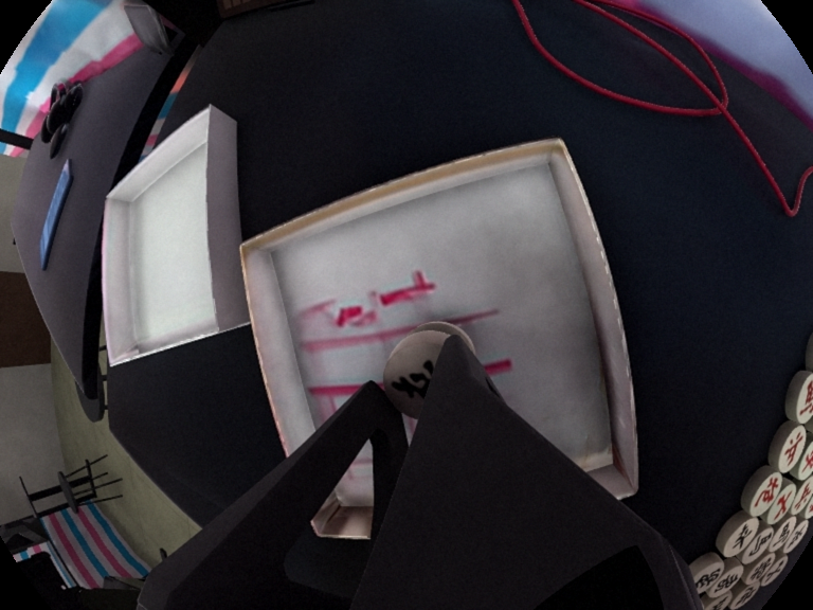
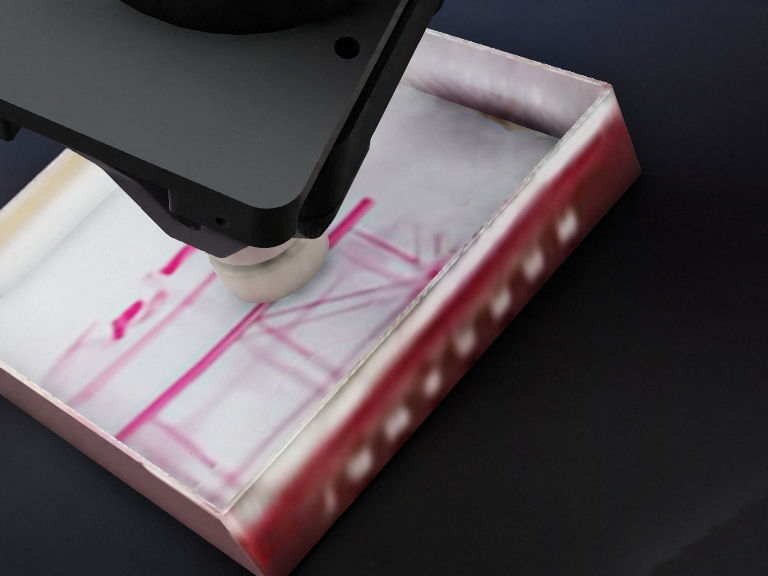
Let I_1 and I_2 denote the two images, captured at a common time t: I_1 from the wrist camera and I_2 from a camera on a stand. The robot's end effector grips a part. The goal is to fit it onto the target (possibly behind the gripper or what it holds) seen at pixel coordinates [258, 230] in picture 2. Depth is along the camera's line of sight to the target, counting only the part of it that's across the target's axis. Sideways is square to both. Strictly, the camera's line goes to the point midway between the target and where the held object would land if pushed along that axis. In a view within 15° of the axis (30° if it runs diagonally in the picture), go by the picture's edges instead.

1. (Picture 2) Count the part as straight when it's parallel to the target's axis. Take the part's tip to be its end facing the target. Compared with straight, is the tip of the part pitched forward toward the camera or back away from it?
The tip is pitched back away from the camera.

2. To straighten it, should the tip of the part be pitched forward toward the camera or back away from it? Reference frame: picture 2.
The tip should be pitched forward toward the camera.

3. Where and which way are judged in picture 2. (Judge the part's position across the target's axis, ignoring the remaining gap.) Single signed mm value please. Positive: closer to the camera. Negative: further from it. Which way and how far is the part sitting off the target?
1

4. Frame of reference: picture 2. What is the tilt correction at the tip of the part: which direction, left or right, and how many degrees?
Right, 6°
